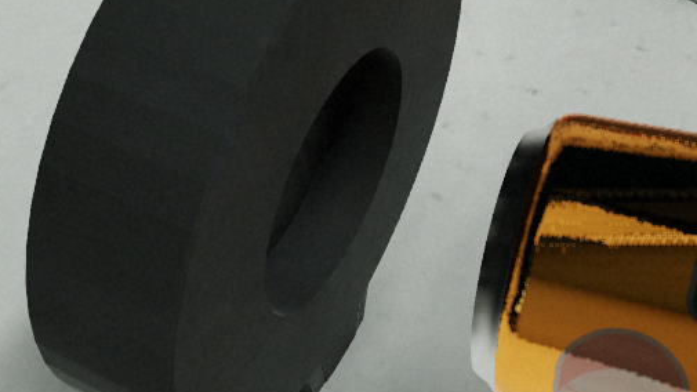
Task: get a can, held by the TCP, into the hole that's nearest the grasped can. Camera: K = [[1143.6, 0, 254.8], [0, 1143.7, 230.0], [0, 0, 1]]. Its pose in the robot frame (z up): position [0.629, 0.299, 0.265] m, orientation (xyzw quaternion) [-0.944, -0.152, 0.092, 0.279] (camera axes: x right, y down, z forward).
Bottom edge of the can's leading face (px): (474, 375)
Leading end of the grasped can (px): (502, 252)
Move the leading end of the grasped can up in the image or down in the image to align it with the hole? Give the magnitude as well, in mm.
0 mm
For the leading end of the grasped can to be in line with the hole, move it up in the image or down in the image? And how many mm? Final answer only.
0 mm
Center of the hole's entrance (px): (337, 184)
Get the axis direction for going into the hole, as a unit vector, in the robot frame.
[-0.98, 0.18, 0.00]
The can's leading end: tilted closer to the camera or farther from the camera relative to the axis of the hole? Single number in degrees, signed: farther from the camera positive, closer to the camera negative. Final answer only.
-0.2
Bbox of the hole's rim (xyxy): [264, 46, 401, 315]
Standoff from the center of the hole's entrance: 36 mm
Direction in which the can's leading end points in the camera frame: [-0.91, -0.21, 0.35]
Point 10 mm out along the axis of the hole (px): (381, 202)
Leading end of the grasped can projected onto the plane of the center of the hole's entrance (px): (339, 184)
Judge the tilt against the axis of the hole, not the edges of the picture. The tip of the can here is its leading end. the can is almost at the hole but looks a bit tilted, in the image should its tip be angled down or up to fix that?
its tip should be angled up.
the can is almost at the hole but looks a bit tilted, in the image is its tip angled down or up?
its tip is angled down.
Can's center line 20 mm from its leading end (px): (607, 275)
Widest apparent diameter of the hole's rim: 288 px
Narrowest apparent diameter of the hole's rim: 87 px
